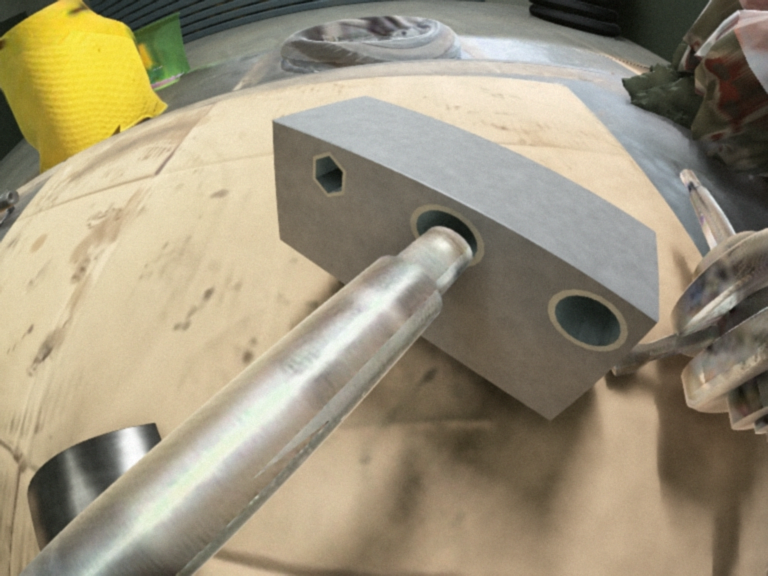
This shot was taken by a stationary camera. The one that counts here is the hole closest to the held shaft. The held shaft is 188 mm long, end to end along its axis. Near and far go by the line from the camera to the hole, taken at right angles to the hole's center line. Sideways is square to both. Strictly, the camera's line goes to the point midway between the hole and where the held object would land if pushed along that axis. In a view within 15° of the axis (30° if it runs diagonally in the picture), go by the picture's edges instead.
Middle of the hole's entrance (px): (445,236)
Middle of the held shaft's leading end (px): (449,245)
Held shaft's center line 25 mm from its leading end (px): (380,312)
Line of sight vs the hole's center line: 40°
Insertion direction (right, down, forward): [0.60, -0.53, 0.60]
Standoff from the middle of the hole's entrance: 5.8 mm
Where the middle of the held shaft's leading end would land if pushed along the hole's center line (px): (460,235)
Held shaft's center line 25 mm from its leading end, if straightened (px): (381,309)
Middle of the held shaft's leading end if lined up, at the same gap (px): (434,246)
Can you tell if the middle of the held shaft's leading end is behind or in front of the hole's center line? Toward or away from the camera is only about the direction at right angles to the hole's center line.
In front
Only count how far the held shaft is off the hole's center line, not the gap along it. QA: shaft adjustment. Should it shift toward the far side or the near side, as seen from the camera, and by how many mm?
Far side, 3.7 mm
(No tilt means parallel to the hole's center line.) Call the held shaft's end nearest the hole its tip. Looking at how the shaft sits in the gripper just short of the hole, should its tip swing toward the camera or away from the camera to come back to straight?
Its tip should swing 2° away from the camera.
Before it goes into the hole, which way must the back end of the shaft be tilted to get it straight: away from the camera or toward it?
The back end must be tilted 2° toward the camera.
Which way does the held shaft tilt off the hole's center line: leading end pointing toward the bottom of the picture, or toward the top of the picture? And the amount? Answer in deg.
0°
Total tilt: 2°
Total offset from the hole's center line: 4.3 mm
